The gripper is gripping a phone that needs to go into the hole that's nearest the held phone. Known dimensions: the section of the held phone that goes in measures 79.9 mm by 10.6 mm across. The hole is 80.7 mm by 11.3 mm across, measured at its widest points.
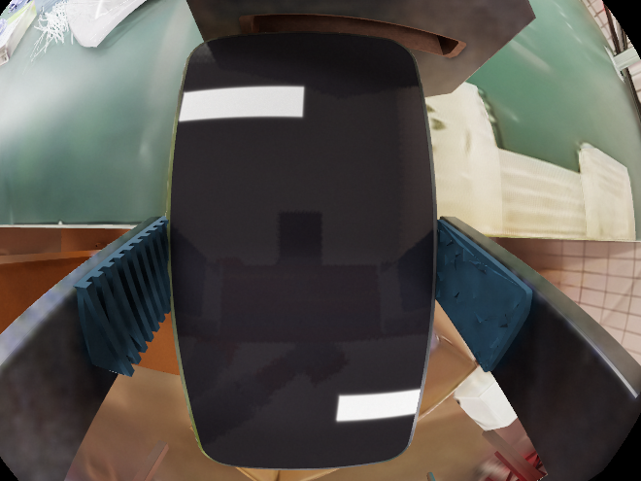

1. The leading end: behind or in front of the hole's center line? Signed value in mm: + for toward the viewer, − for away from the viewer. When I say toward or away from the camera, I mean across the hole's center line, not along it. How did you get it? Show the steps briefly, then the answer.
Leading end at (301, 38), hole at (361, 29)
Gap along the axis ≈ 6.7 mm
Pushed straight in, it lands at (301, 26)
Its miss has a component of 6.0 px toward the viewer
Scale that way ≈ 1.78 px/mm
Offset = 6.0 / 1.78 = 3.4 mm
Answer: 3.4
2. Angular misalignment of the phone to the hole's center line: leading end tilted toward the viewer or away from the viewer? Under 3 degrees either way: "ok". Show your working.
If it were straight, the phone would be seen about 46° from end-on
It's seen about 47° from end-on
Its back end leans 47 - 46 = 1° away from the viewer, so its leading end points toward the viewer
Answer: ok
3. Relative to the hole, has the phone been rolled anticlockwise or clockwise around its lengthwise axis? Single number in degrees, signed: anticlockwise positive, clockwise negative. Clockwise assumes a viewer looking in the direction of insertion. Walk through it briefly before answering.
Across its leading end, its midline runs from (207, 45) to (395, 46)
Matched to the hole, that would run from (207, 44) to (394, 47)
So it's rolled about 1° anticlockwise
Answer: 1
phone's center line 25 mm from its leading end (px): (301, 94)
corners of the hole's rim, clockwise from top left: (249, 16), (459, 41), (447, 56), (252, 36)
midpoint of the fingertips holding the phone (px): (303, 253)
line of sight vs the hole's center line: 45 degrees
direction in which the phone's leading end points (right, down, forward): [-0.01, -1.00, 0.00]
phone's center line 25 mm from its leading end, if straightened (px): (302, 93)
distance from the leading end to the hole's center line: 21.9 mm
